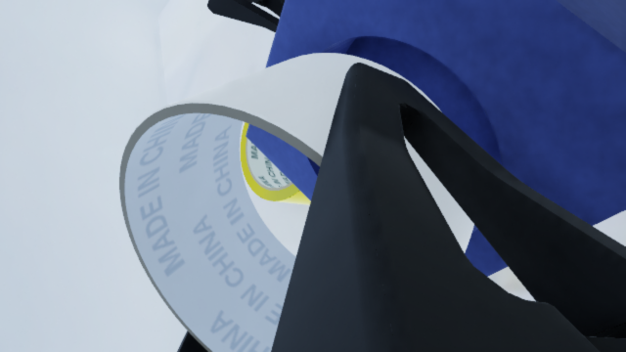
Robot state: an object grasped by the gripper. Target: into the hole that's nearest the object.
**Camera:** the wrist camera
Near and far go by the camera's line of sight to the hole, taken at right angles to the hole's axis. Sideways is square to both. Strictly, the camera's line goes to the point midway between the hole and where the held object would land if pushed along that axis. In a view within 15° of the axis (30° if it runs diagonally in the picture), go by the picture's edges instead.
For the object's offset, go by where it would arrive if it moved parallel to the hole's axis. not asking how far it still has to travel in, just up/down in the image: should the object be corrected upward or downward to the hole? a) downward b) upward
a

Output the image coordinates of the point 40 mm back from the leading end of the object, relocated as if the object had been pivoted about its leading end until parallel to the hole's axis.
[240, 271]

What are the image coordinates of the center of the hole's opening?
[382, 152]

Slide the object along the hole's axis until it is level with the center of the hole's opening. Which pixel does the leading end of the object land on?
[388, 143]

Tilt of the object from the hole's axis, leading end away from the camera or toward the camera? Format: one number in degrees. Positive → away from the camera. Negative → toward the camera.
+13.6

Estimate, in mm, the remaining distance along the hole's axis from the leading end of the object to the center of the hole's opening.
29.5 mm

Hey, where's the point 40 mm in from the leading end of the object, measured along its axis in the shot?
[258, 264]

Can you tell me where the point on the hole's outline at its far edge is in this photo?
[331, 195]

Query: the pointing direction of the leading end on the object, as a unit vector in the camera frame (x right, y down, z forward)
[0.50, -0.43, 0.75]

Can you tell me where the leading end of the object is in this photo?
[337, 187]

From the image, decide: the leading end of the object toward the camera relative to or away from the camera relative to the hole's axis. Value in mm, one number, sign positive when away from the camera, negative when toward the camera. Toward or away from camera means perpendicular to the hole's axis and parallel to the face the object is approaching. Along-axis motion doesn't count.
-5.1

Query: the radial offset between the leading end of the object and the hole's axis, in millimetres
5.2 mm
